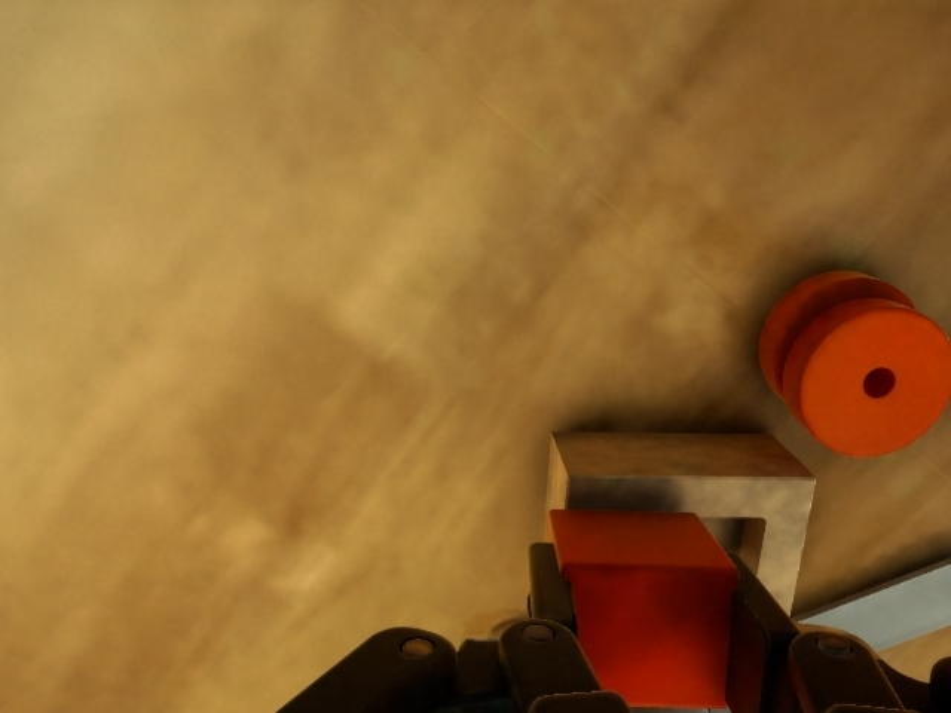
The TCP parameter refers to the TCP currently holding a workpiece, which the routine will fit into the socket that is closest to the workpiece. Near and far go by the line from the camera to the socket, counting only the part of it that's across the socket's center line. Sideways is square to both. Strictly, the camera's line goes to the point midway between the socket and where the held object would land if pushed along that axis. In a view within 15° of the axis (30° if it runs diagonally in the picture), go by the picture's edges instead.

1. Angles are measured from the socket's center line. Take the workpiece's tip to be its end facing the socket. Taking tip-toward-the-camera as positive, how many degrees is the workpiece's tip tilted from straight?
-12 degrees

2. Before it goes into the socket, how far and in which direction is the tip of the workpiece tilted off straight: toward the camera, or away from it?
12° away from the camera

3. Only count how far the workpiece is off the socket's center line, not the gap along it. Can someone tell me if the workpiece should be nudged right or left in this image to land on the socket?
It should be nudged right.

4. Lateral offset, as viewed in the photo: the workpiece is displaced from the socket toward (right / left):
Left

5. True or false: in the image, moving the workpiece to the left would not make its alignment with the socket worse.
False

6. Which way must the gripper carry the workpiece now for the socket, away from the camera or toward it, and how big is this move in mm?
Away from the camera, 12.4 mm.

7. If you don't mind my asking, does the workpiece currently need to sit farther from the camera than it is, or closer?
farther

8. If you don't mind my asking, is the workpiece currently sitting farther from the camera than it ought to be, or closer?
closer
